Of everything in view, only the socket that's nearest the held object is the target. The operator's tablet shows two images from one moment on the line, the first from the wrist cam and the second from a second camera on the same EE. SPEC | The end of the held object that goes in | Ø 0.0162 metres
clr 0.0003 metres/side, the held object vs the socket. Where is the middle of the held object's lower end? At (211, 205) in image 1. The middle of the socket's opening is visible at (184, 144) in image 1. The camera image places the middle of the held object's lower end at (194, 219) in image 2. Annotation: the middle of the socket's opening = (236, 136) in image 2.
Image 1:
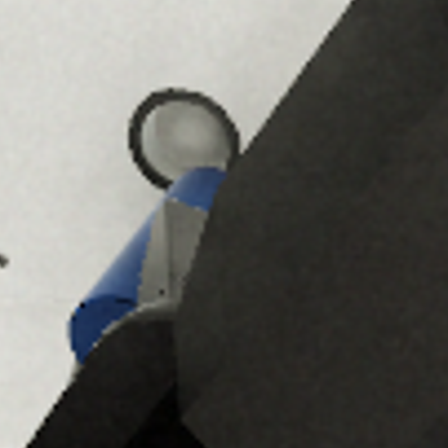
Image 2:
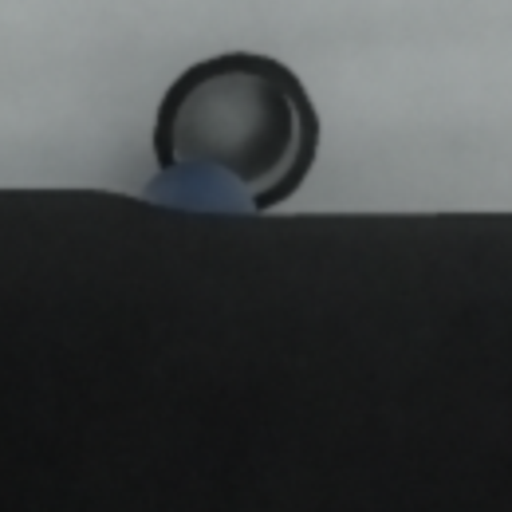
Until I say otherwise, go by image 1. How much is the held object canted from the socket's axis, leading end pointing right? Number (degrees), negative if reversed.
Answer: 0

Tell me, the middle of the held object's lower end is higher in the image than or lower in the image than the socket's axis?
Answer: lower

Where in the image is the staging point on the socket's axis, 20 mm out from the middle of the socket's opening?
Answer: (147, 187)

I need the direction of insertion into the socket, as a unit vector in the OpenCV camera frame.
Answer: [0.28, -0.47, 0.84]

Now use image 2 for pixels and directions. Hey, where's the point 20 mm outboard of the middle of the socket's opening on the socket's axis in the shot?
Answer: (253, 170)

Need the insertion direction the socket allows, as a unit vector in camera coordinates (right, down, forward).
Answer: [-0.10, -0.21, 0.97]

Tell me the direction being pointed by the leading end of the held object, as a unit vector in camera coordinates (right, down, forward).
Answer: [-0.09, -0.21, 0.97]

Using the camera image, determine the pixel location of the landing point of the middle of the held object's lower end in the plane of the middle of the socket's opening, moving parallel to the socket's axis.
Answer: (193, 213)

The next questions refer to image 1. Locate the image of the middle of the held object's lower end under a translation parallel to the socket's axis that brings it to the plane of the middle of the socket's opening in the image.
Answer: (215, 198)

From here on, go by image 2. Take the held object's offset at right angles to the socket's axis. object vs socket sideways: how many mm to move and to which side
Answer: 6 mm, right

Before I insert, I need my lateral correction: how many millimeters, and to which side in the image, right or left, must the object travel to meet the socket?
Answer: 6 mm, right

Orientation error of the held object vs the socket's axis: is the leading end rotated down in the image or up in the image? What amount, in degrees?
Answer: 0 degrees
